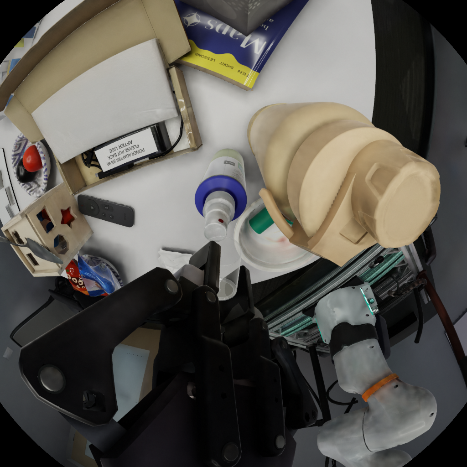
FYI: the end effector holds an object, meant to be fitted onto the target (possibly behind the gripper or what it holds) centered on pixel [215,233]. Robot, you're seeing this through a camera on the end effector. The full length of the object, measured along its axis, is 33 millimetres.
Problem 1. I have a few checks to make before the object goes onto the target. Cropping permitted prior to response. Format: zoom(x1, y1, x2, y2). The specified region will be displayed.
zoom(170, 190, 270, 290)
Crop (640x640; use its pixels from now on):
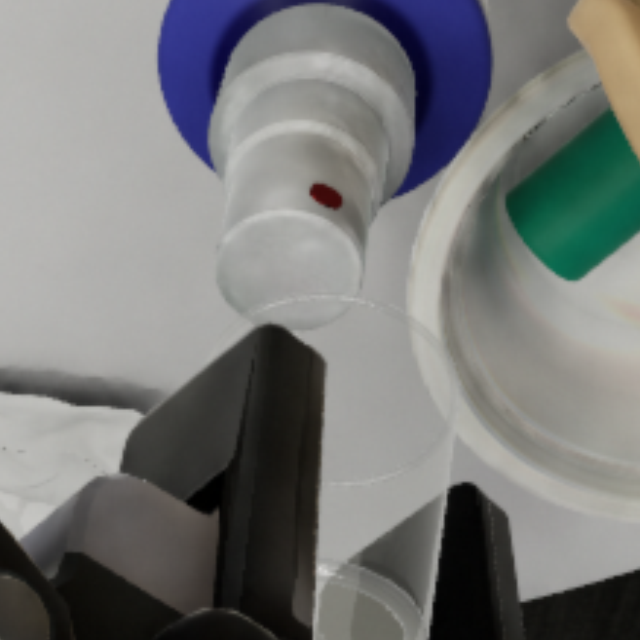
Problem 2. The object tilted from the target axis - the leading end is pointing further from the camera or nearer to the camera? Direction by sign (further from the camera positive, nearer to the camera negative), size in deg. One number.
-1
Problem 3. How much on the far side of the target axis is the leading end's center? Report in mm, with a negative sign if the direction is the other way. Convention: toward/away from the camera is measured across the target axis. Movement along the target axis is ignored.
2
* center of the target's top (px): [287, 275]
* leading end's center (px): [330, 393]
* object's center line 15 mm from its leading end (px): [320, 495]
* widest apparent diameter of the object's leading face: 259 px
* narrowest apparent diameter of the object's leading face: 193 px
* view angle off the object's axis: 42°
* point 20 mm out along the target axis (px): [270, 386]
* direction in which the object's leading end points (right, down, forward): [0.02, -0.59, 0.80]
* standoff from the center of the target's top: 17 mm
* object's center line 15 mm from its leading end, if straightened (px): [320, 493]
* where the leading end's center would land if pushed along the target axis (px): [340, 296]
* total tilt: 1°
